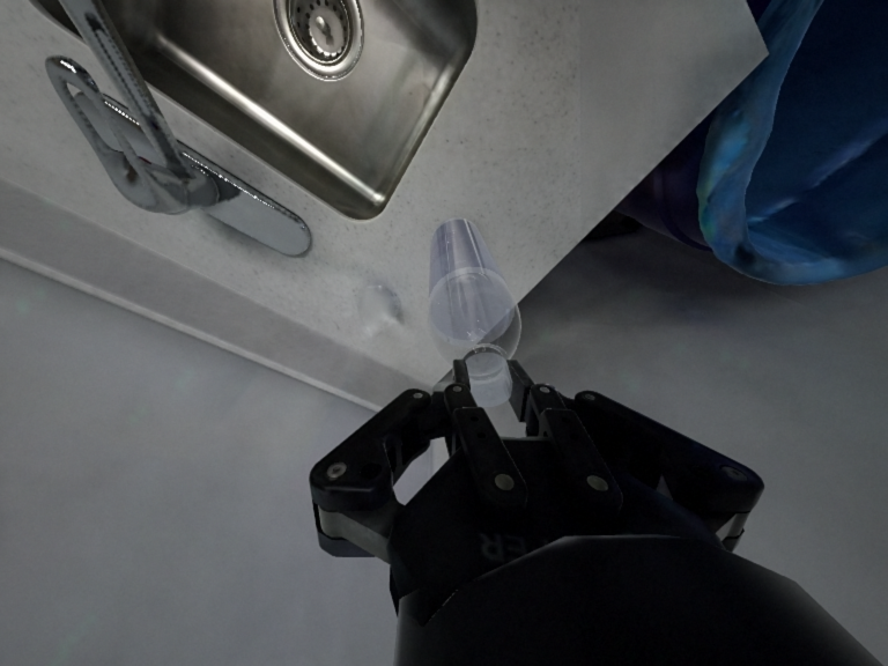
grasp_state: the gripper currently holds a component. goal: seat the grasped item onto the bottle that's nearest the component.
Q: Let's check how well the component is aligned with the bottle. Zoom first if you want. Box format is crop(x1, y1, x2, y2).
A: crop(440, 310, 560, 430)
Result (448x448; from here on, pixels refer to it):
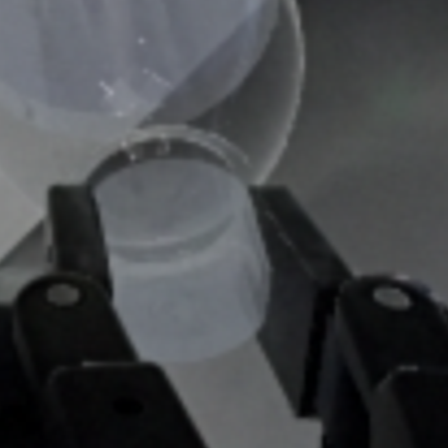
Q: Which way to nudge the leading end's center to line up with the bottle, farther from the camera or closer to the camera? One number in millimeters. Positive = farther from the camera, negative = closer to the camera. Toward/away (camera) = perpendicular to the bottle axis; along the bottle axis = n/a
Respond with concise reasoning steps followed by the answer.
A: Leading end at [165, 224], bottle at [160, 209]
Gap along the axis ≈ 1.9 mm
Pushed straight on, it lands at [163, 216]
Its miss has a component of 7.4 px farther from the camera
Scale that way ≈ 4.32 px/mm
Offset = 7.4 / 4.32 = 1.7 mm
So: -1.7
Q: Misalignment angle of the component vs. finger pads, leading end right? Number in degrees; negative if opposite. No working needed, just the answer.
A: 0
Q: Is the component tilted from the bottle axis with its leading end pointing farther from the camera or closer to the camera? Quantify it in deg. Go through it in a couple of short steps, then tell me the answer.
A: Leading end at [165, 224]
10 mm back along its center line: [173, 268]
If it were straight, that would be at [174, 267]
The difference has a component of 0.6 px farther from the camera
At about 4.37 px/mm, that's 0.6 / 4.37 = 0.1 mm
Its tail end leans asin(0.1 / 10) = 1° that way, so its leading end points closer to the camera
So: closer, 1°
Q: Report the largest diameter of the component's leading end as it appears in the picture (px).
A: 177 px
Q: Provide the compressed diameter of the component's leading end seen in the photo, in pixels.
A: 125 px
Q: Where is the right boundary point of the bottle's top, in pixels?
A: [259, 190]
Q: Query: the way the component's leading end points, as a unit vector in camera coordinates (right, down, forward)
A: [-0.01, -0.59, 0.81]
